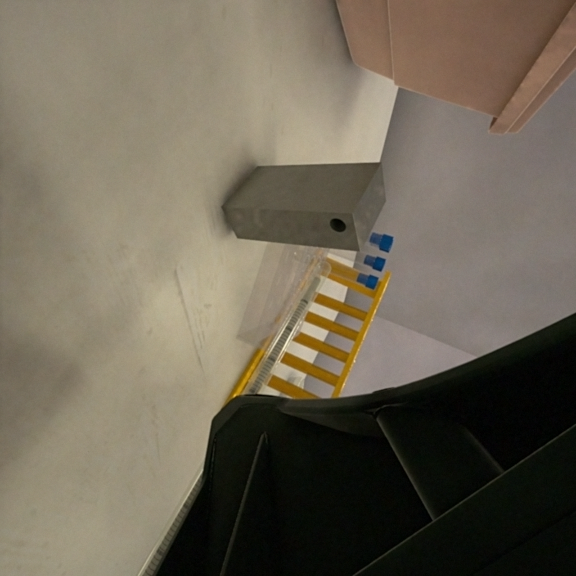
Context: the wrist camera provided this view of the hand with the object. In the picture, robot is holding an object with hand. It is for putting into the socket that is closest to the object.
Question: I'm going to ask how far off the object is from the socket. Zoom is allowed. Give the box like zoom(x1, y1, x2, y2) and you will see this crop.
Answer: zoom(270, 200, 410, 340)
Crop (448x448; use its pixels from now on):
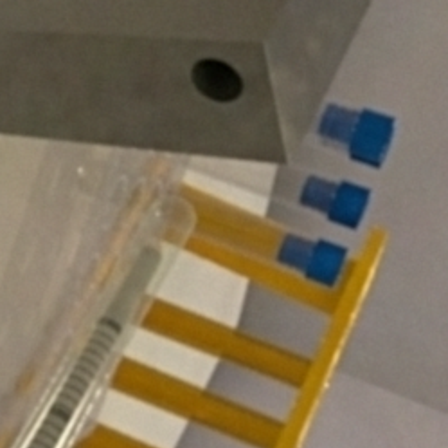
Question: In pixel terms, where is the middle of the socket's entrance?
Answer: (216, 80)
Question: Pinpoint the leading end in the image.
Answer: (179, 203)
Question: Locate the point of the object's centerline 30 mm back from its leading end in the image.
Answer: (68, 400)
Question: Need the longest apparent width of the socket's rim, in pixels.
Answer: 56 px
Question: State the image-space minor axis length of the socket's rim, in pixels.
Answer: 40 px
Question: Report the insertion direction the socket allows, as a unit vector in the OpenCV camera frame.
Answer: [0.45, -0.73, 0.52]
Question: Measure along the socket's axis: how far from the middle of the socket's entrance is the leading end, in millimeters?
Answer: 28 mm
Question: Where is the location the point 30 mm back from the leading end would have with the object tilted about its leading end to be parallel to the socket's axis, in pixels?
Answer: (76, 387)
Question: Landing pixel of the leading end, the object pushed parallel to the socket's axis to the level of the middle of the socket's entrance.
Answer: (257, 65)
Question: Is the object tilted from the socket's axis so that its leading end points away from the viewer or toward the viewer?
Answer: Toward
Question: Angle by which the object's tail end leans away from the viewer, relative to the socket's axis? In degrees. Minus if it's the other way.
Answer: 9
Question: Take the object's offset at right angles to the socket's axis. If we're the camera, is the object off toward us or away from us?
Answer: toward us
